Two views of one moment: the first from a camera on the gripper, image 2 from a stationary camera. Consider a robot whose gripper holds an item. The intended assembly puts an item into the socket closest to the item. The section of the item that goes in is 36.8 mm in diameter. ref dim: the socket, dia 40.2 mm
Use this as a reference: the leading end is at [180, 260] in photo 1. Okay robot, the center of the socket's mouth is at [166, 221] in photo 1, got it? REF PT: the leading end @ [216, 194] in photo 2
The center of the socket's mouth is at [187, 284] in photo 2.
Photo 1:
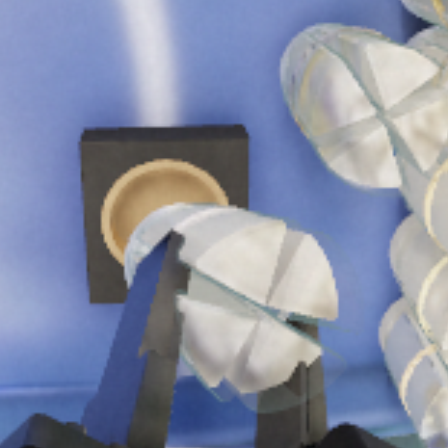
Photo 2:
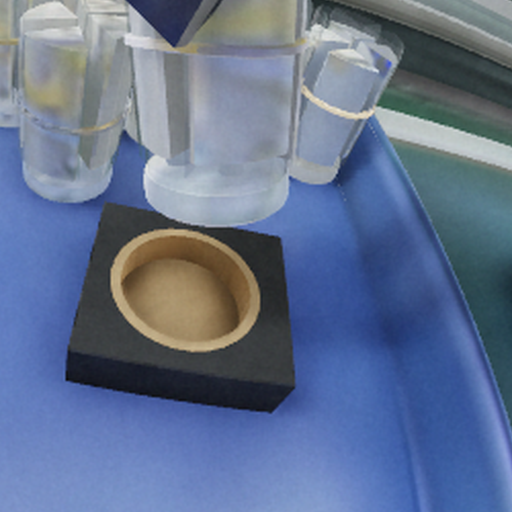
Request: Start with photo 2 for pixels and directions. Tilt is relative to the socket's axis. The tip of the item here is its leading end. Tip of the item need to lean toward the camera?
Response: No
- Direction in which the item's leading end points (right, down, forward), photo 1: [-0.23, -0.08, 0.97]
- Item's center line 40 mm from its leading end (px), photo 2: [216, 37]
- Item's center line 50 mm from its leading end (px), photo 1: [236, 294]
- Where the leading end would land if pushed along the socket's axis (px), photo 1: [176, 221]

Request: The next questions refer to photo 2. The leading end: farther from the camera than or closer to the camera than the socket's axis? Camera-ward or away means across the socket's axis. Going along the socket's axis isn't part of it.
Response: Farther

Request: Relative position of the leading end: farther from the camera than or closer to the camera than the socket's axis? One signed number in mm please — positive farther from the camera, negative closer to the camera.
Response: 3.6
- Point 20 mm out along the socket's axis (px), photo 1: [167, 244]
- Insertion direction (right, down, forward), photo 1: [0.01, -0.34, 0.94]
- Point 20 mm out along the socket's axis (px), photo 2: [204, 239]

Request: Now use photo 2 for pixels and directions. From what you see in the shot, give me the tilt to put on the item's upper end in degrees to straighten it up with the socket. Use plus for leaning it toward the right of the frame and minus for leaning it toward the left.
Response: 17°
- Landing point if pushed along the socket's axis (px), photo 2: [187, 275]
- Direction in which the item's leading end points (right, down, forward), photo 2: [0.04, 0.87, 0.49]

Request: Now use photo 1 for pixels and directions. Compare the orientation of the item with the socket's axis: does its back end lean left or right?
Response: Right

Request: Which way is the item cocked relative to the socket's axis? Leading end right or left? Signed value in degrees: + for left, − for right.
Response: 15
